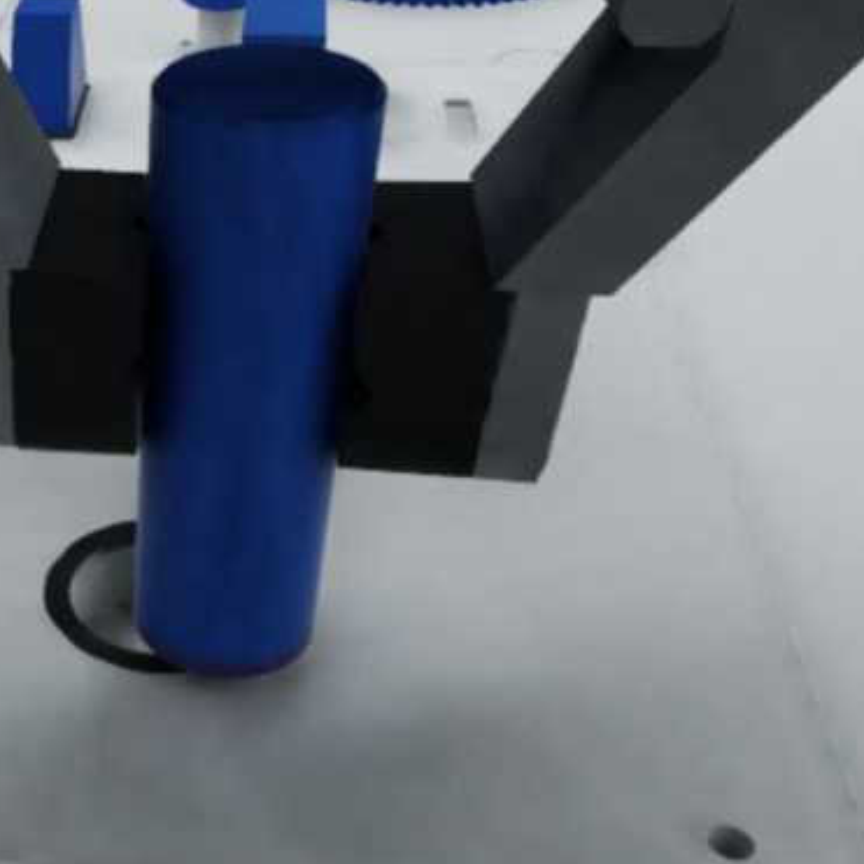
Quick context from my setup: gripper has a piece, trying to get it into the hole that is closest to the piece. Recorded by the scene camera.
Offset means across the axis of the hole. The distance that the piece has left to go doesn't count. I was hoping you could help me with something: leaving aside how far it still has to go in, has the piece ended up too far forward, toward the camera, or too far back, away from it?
forward
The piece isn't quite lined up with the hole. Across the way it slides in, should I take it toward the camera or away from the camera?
away
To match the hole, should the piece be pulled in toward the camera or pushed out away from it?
Pushed out
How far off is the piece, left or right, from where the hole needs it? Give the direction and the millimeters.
6 mm right
